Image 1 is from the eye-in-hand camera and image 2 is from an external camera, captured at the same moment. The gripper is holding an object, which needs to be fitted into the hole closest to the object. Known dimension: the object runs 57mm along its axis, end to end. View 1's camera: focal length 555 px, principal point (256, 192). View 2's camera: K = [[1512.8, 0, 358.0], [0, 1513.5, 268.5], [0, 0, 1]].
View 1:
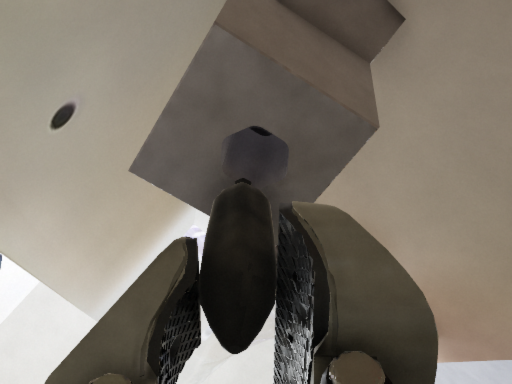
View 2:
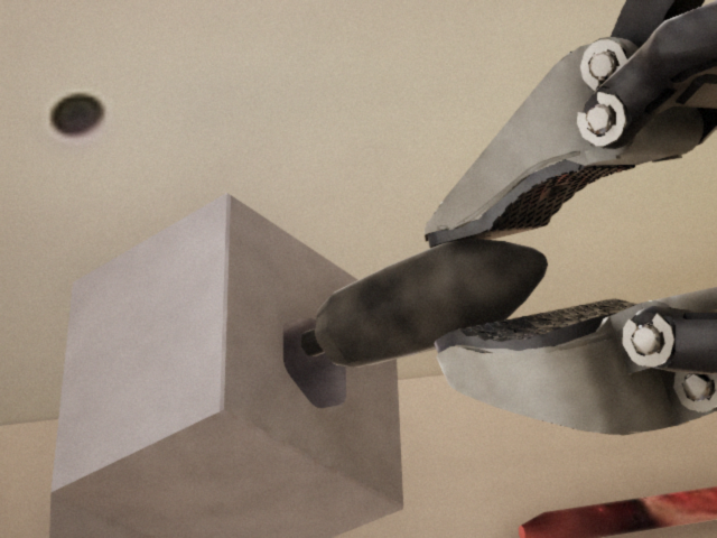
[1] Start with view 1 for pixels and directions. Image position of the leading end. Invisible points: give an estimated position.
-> (243, 185)

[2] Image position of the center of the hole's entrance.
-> (254, 158)

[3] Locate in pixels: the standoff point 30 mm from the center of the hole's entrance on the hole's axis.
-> (240, 220)

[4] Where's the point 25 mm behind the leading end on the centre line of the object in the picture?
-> (240, 244)

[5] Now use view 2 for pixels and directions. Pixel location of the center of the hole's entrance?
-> (315, 362)

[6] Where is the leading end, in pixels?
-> (309, 344)

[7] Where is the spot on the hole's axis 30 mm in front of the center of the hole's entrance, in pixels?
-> (429, 307)

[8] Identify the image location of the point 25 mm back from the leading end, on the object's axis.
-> (405, 310)

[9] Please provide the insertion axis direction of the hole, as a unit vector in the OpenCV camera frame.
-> [-0.76, 0.39, 0.51]

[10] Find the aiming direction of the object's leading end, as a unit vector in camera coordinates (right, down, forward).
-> [-0.76, 0.29, 0.58]

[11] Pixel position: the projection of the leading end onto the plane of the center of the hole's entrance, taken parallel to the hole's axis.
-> (292, 352)

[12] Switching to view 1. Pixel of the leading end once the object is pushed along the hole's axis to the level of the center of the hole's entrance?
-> (245, 177)

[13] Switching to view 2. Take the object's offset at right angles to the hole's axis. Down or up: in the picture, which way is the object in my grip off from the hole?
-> up

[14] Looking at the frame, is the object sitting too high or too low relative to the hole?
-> Too high

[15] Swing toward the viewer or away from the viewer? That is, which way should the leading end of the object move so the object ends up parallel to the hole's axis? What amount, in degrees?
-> 4.8° toward

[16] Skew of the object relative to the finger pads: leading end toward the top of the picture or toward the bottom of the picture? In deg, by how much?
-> 1.0° down

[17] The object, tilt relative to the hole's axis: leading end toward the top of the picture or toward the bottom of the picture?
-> up

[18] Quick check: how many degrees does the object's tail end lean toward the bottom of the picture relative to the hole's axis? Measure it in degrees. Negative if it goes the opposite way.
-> 5.1

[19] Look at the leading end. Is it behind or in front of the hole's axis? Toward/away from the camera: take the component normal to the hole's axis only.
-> in front

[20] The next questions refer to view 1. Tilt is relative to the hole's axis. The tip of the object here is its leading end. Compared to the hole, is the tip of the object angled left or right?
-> Left.
